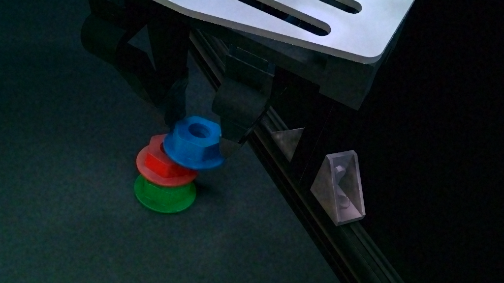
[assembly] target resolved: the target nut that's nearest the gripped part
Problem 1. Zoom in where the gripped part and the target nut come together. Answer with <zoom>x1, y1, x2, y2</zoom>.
<zoom>130, 90, 260, 220</zoom>
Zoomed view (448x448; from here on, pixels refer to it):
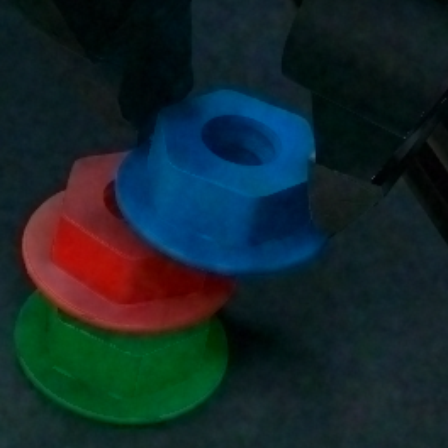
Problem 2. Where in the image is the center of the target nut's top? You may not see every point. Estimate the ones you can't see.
(143, 200)
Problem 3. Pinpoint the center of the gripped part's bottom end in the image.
(225, 204)
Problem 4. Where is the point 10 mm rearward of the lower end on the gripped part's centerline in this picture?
(238, 154)
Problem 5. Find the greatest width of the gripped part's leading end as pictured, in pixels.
223 px
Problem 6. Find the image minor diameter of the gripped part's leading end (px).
136 px
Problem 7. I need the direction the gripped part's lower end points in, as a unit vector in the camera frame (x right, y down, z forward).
[-0.26, 0.78, 0.58]
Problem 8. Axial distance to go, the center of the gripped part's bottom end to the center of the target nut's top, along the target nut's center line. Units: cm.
0.41 cm
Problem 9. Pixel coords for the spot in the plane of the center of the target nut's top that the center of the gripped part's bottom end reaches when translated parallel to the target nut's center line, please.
(220, 224)
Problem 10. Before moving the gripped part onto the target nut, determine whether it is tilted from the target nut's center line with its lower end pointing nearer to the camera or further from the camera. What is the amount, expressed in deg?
Nearer, 4 deg
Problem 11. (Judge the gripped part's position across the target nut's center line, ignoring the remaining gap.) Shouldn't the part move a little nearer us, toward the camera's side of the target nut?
No
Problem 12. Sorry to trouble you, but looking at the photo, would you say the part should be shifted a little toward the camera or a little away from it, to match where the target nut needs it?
away
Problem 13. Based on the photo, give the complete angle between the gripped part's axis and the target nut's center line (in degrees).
4 deg
